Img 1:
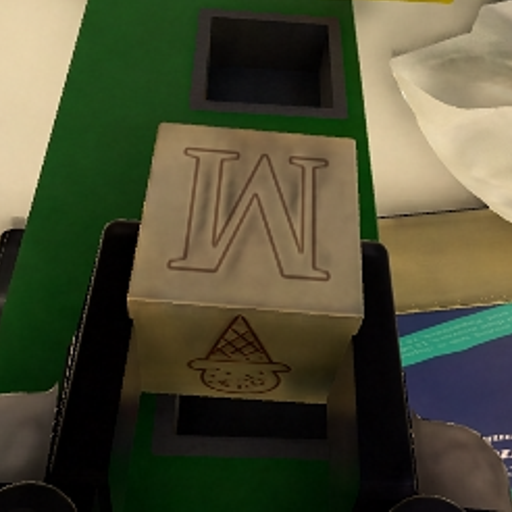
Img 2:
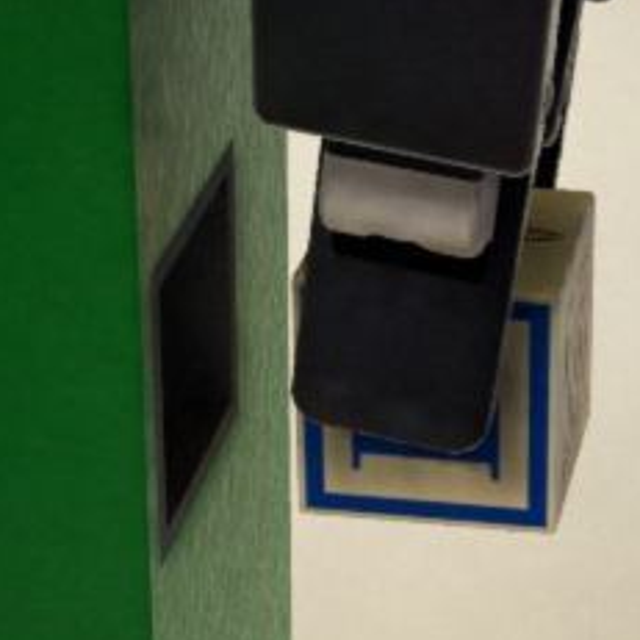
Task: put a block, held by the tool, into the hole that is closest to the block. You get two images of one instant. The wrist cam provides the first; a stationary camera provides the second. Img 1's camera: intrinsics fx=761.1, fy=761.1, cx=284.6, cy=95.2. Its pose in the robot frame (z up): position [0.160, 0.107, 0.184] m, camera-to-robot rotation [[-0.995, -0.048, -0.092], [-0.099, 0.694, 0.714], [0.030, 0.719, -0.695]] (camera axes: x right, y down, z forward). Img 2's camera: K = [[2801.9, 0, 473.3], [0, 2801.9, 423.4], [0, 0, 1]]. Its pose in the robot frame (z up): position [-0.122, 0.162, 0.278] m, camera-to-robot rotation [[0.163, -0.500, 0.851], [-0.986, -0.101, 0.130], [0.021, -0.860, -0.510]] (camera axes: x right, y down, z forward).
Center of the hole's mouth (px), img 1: (267, 350)
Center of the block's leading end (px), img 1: (239, 310)
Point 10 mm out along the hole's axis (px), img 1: (271, 323)
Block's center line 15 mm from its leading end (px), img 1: (245, 263)
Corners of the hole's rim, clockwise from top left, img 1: (187, 272), (346, 279), (358, 440), (172, 435)
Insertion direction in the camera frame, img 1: [-0.10, 0.69, 0.71]
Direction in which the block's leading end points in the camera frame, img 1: [-0.10, 0.67, 0.73]
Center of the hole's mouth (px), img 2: (197, 348)
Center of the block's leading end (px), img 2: (322, 340)
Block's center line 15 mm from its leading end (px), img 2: (451, 350)
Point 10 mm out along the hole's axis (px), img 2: (283, 357)
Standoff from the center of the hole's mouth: 13 mm
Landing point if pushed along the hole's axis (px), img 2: (209, 329)
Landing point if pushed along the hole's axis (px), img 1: (235, 346)
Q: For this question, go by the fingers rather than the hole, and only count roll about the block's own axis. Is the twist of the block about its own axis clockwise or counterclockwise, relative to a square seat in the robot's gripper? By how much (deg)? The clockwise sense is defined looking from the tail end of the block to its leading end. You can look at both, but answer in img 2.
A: 0°
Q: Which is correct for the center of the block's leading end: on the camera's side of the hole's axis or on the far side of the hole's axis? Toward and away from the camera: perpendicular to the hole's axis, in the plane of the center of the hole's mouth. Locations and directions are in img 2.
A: Far side
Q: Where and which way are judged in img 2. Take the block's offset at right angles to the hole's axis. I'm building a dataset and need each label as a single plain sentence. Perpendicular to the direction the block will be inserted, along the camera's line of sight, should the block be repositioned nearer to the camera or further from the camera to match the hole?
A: It should be repositioned nearer to the camera.
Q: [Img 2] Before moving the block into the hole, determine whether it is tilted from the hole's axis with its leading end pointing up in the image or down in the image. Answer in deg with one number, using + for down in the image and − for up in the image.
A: 1
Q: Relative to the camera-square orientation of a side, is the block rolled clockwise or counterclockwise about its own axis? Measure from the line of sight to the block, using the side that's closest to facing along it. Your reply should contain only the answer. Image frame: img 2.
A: Counterclockwise
